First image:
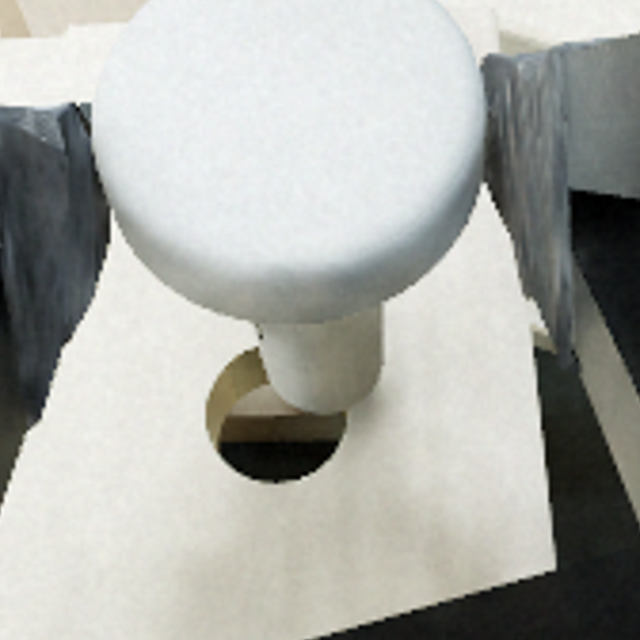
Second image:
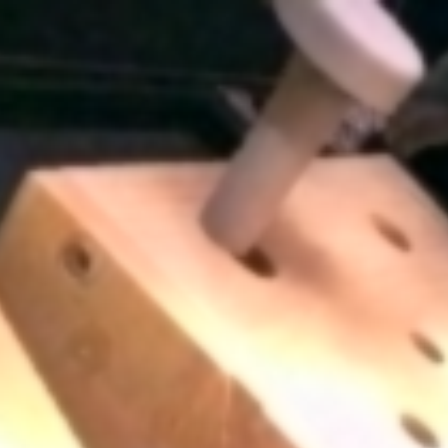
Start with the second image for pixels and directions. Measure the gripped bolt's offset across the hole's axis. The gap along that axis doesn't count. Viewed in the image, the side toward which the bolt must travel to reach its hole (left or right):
Right
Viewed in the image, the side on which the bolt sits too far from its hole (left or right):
Left
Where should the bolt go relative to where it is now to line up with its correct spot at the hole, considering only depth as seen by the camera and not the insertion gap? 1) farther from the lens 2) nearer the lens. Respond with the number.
1
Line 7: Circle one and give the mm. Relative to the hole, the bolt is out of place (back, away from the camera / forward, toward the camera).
Forward, toward the camera, 4 mm
